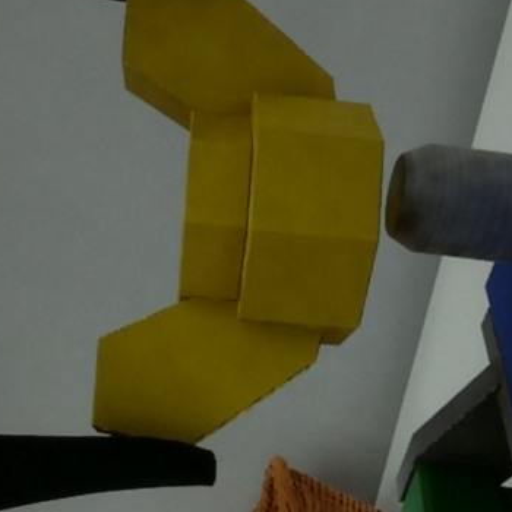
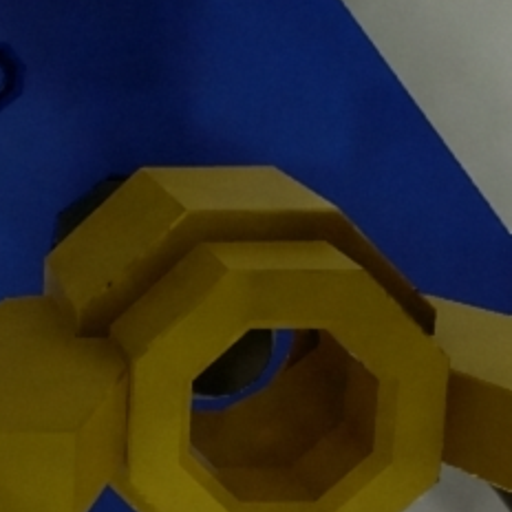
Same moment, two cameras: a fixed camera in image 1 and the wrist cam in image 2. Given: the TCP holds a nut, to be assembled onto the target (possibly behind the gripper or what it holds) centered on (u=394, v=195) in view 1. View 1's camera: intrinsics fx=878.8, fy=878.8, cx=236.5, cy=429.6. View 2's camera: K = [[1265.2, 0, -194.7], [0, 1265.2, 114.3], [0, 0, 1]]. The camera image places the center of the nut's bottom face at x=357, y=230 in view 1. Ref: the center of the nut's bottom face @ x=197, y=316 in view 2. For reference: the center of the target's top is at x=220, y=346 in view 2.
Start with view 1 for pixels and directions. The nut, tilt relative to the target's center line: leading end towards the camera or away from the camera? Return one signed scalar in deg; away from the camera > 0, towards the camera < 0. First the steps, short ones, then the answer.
If it were straight, the nut would be seen about 81° from end-on
It's seen about 79° from end-on
Its rear end leans 81 - 79 = 2° towards the camera, so its leading end points away from the camera
Final answer: 2
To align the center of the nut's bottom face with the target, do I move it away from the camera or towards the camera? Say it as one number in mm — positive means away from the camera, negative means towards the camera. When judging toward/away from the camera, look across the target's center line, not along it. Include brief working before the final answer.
View 1: leading end at x=357, y=230, target at x=394, y=195
View 2: leading end at x=197, y=316, target at x=220, y=346
Let g be the gap along the axis, d the offset away from view 1's camera, and s the offset downward in view 1
s ≈ 5.7 mm
In view 1 it looks 4.6 mm out along the axis: 0.98 g + 0.2 d = 4.6
In view 2 it looks 0.5 mm across the axis (right is positive): 0.9 d - 0.43 s = 0.5
Solving: g = 4.0 mm, d = 3.3 mm
Final answer: -3.3
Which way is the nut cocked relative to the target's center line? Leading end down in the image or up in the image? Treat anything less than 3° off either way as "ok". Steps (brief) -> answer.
Leading end at x=357, y=230
30 mm back along its center line: x=164, y=212
If it were straight, that would be at x=164, y=206
The difference has a component of 5.9 px down in the image
At about 6.73 px/mm, that's 5.9 / 6.73 = 0.9 mm
Its rear end leans asin(0.9 / 30) = 2° that way, so its leading end points up in the image
Final answer: ok
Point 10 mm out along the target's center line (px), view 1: x=328, y=187
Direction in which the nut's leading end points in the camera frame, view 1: [0.99, 0.07, 0.07]
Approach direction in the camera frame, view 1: [0.99, 0.11, 0.06]
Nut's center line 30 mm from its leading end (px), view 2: x=300, y=436
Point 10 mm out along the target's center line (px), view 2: x=253, y=380
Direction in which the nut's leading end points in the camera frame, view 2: [0.01, -0.19, 0.98]
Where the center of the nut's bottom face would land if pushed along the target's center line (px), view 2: x=185, y=304
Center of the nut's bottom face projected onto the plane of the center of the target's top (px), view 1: x=383, y=233
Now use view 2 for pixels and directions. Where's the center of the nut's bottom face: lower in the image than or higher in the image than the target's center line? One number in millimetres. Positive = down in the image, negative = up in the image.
-5.0
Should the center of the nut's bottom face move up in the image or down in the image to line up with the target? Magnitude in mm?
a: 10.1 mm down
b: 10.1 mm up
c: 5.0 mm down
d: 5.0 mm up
c
